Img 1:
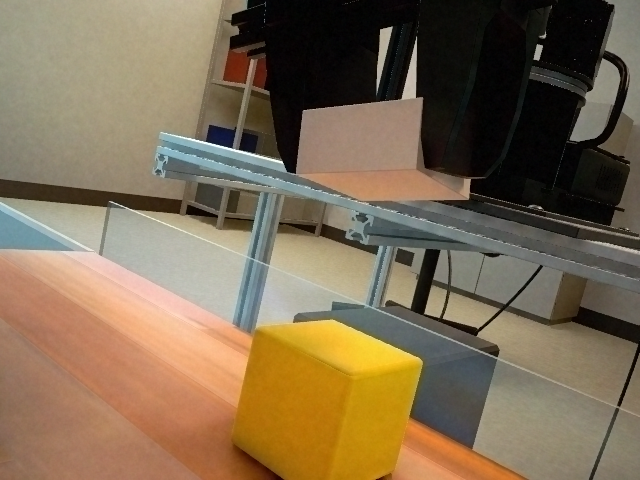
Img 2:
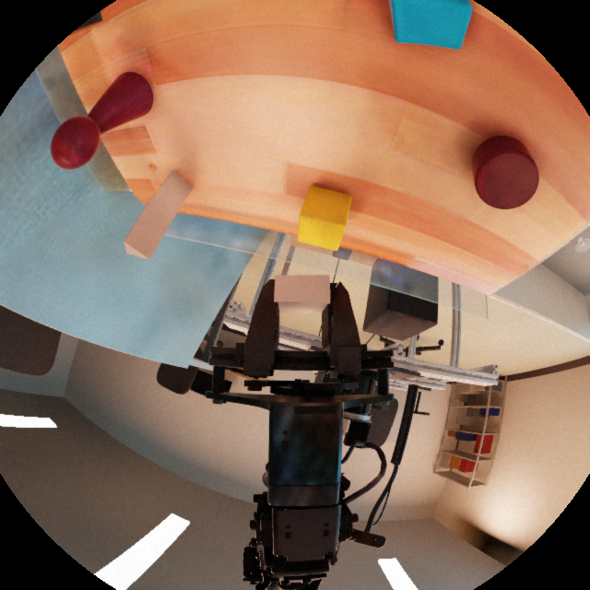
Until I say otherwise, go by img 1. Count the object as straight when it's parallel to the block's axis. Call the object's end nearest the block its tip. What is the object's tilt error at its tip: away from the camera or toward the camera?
The tip is off by 13° toward the camera.
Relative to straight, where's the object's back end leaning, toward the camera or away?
It's leaning away from the camera.
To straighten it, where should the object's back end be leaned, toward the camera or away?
It should be leaned toward the camera.
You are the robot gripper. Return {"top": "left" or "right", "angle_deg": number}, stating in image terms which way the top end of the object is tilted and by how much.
{"top": "left", "angle_deg": 8}
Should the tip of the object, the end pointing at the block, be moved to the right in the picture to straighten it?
No
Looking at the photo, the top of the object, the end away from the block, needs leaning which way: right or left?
right
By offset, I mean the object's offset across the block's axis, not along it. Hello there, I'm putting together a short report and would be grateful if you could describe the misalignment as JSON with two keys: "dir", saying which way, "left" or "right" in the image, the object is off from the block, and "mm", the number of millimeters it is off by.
{"dir": "right", "mm": 1.4}
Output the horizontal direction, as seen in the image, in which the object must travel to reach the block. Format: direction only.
left
